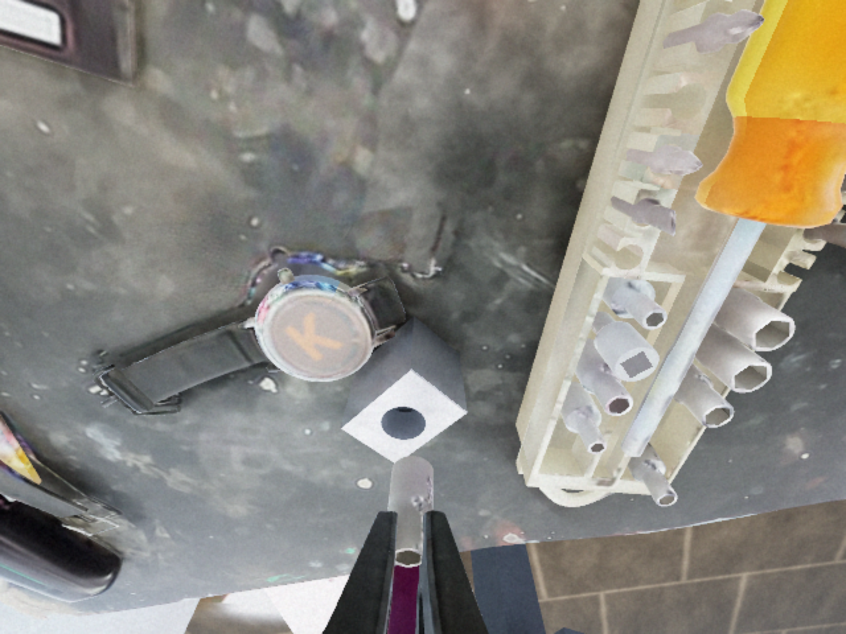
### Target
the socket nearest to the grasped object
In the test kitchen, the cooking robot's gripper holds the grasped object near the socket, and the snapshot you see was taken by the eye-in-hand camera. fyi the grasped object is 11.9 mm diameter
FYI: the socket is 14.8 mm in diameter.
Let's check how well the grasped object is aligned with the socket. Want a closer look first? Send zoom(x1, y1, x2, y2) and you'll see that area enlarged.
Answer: zoom(260, 320, 510, 570)
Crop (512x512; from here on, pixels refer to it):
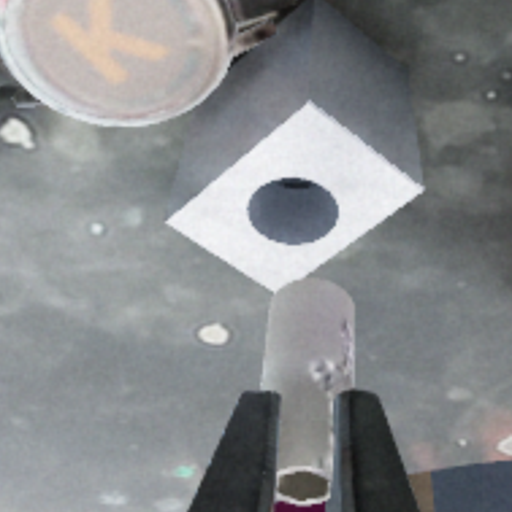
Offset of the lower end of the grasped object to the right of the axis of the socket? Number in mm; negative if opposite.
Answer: 3.7
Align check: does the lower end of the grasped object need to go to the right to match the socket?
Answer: No
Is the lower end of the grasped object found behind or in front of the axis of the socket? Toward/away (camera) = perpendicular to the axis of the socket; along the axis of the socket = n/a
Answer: Behind
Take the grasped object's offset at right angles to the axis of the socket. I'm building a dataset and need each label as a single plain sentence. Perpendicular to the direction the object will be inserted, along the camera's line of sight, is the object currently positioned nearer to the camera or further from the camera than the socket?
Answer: It is positioned further from the camera.
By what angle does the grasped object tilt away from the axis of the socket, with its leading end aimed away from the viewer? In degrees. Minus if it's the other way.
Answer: 0
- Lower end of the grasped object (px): [312, 304]
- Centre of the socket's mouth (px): [292, 212]
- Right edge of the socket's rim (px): [339, 214]
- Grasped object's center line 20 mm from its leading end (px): [305, 443]
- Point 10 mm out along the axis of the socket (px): [289, 261]
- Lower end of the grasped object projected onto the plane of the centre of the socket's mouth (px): [315, 222]
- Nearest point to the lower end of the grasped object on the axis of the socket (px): [287, 294]
